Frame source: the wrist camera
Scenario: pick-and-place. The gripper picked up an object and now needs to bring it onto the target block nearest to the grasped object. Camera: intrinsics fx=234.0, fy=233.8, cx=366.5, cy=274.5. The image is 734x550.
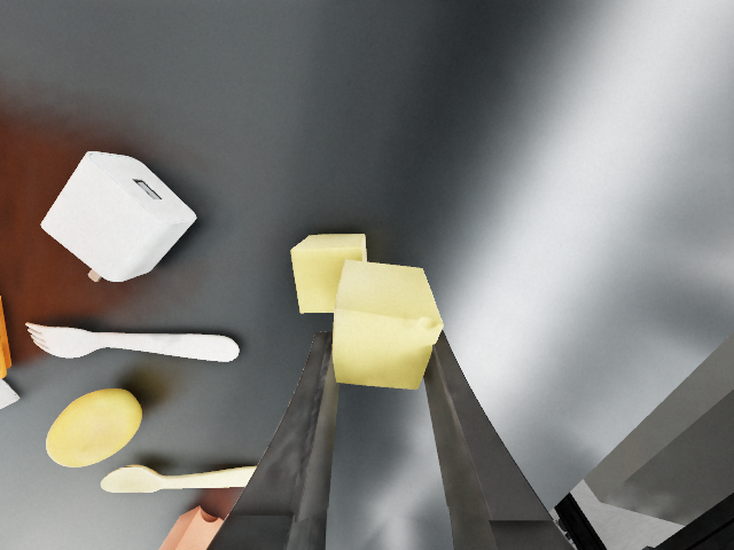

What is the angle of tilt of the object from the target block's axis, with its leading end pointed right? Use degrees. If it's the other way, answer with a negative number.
-4.3

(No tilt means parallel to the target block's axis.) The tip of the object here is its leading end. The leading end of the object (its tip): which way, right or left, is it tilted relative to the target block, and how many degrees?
Left, 4.3°

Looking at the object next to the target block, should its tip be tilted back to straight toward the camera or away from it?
Its tip should be tilted back away from the camera.

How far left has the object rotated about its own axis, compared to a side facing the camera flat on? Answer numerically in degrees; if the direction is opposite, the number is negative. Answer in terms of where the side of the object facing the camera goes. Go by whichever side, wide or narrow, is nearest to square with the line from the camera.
-9.7

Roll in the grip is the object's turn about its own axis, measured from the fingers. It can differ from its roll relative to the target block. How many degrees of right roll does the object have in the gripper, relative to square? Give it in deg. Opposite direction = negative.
+9.7

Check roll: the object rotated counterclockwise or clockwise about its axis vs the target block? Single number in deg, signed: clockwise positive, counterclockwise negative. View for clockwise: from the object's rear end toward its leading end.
+8.6

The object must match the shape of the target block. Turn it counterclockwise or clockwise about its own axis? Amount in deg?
counterclockwise, 8.6 degrees

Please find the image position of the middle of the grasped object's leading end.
(378, 295)

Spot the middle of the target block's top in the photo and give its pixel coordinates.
(329, 282)

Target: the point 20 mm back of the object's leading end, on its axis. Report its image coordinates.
(380, 326)

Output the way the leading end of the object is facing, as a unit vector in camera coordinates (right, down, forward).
[0.02, -0.52, 0.86]

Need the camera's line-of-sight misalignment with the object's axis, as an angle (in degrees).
36.2 degrees

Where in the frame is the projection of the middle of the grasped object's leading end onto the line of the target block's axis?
(325, 287)

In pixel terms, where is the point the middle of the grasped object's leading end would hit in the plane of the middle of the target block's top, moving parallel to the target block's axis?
(378, 289)

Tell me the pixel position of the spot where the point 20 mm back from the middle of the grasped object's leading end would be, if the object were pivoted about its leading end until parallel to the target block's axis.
(379, 317)
